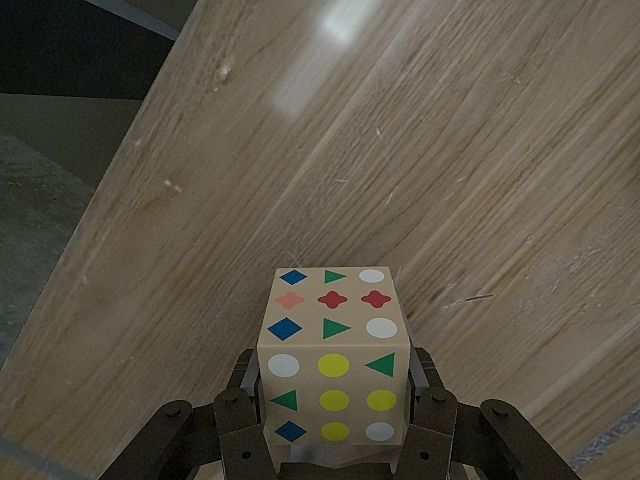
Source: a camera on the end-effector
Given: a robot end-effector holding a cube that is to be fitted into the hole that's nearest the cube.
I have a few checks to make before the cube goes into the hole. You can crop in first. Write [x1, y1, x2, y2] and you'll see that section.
[230, 190, 520, 480]
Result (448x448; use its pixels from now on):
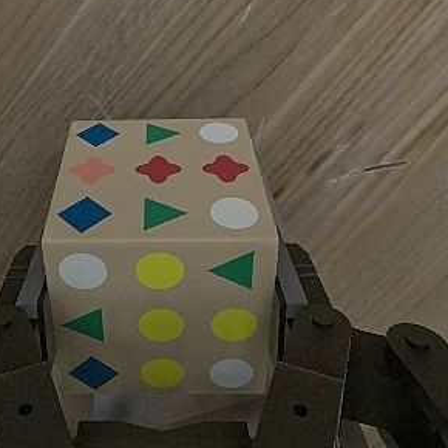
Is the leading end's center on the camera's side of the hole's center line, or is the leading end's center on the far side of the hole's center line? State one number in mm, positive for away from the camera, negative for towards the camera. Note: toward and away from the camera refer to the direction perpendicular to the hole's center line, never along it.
-3.5
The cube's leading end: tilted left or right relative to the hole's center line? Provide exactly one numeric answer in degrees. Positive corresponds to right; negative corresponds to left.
-17.4
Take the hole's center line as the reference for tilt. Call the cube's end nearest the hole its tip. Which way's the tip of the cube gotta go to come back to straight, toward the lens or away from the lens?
Toward
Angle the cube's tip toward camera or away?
toward
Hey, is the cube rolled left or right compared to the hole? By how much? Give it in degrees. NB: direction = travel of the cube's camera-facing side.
Left, 1.9°
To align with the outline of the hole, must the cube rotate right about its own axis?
Yes
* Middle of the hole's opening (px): (180, 336)
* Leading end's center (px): (161, 313)
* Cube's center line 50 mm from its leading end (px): (158, 188)
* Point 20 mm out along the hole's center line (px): (158, 291)
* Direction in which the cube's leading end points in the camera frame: [0.03, 0.90, 0.44]
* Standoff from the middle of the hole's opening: 14.9 mm
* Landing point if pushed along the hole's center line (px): (178, 346)
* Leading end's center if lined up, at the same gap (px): (164, 303)
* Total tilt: 21.4°
